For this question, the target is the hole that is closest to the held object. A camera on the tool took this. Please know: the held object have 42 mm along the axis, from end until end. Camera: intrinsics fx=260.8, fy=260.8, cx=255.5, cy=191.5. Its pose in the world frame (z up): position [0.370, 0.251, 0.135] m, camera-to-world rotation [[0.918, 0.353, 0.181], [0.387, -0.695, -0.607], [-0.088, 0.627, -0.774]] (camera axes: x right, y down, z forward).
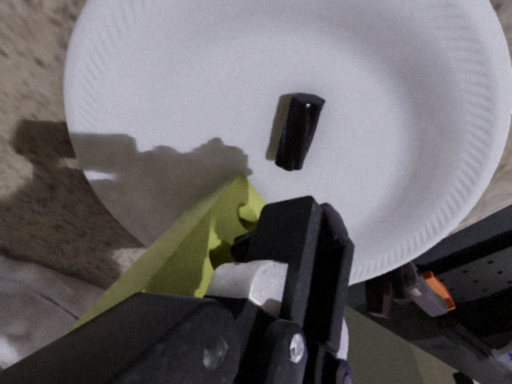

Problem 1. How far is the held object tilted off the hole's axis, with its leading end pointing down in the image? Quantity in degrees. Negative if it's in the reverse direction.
-4
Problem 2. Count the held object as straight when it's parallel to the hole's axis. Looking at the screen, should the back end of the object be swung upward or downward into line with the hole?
upward
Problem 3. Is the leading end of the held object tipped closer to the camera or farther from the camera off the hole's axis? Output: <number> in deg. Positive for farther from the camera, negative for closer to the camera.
1
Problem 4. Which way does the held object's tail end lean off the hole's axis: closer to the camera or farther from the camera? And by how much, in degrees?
1° closer
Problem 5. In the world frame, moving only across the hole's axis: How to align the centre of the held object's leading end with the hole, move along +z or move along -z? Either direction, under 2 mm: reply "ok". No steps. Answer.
ok
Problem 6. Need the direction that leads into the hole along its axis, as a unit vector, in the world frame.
[-0.46, -0.89, 0.00]
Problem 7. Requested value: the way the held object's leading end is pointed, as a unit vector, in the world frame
[-0.49, -0.87, -0.05]
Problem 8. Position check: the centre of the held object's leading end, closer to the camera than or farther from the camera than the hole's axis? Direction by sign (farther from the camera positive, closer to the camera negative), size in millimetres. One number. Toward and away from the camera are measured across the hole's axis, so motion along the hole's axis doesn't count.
-0.5
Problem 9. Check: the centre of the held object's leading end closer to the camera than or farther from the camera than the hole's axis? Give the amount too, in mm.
0.5 mm closer
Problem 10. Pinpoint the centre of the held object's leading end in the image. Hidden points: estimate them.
(242, 254)
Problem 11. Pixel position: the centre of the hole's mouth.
(224, 258)
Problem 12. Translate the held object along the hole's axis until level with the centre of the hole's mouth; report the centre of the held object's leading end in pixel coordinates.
(225, 262)
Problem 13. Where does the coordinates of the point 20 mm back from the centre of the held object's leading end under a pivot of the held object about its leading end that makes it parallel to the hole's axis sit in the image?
(281, 236)
